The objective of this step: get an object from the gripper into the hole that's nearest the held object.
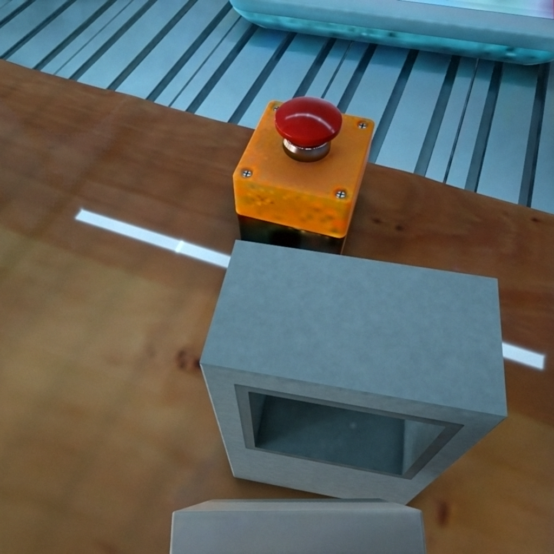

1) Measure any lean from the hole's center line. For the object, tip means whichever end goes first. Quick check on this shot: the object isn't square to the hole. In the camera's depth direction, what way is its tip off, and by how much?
Toward the camera, 13.3°

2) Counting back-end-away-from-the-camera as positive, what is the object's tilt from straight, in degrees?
13.3 degrees

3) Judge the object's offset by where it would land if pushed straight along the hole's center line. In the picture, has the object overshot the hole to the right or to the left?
It has overshot to the left.

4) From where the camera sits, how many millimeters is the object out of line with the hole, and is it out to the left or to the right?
9.6 mm, to the left

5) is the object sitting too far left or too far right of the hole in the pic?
too far left

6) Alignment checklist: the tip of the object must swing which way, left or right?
right

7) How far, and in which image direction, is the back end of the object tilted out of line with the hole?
10.3° to the right

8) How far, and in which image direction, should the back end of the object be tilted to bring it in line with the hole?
10.3° to the left

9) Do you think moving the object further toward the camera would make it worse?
Yes
